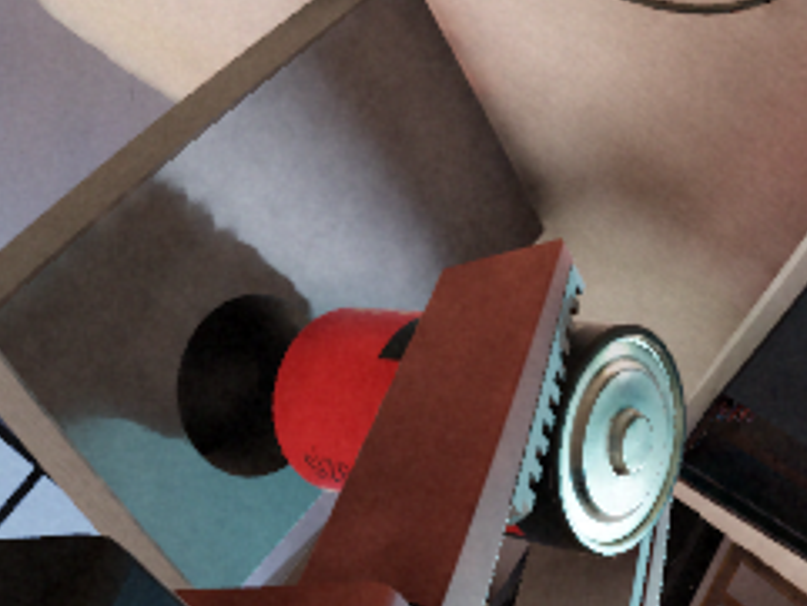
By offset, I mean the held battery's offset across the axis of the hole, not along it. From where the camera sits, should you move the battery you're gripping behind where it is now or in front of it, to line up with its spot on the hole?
In front

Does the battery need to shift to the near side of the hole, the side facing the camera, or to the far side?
near
